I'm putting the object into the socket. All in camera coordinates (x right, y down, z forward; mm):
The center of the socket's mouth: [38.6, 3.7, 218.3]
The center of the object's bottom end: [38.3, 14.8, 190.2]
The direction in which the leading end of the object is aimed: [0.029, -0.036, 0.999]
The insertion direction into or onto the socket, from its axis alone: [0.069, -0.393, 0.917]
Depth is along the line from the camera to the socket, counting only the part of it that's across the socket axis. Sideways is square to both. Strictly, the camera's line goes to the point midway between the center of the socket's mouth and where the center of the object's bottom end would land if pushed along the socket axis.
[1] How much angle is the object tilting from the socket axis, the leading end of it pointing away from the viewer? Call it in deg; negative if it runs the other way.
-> +20
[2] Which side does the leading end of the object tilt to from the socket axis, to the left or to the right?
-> left
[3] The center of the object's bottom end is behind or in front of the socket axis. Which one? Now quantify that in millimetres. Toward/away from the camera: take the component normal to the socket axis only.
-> in front, 0.3 mm
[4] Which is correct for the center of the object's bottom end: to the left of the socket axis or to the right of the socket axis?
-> right
